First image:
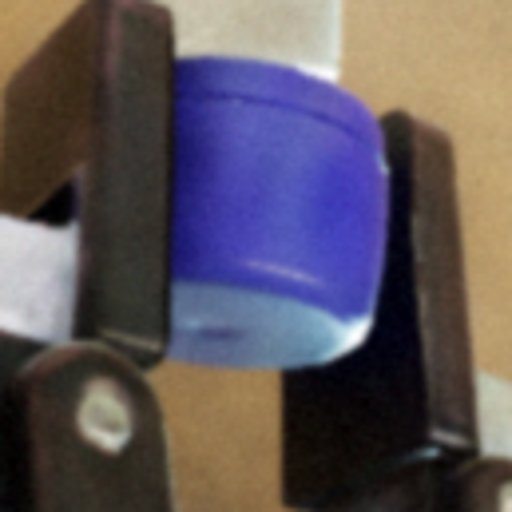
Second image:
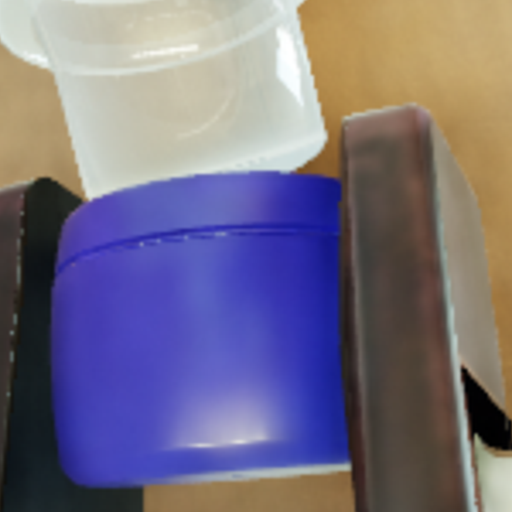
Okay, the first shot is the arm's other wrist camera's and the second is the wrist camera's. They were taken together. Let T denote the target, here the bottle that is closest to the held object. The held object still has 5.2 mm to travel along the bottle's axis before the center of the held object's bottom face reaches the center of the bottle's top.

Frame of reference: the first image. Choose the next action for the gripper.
Swing the held object's rear end 6 deg right and 8 deg away from the camera, pivoting on its leading end. Shift the held object 1.5 mm left. Then push it straight on.
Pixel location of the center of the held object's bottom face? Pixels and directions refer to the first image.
[239, 122]
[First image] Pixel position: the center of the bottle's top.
[225, 75]
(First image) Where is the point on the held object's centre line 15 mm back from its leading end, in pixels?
[220, 261]
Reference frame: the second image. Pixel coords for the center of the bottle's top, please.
[207, 168]
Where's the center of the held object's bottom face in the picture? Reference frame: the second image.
[221, 216]
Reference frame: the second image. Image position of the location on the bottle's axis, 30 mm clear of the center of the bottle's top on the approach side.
[292, 507]
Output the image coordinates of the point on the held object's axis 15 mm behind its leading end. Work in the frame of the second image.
[234, 390]
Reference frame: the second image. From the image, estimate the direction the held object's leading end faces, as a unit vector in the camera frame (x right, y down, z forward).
[-0.07, -0.93, 0.37]
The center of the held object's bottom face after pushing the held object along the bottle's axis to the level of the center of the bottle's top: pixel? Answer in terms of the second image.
[208, 162]
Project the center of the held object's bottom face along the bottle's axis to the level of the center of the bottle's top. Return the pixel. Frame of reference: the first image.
[240, 72]
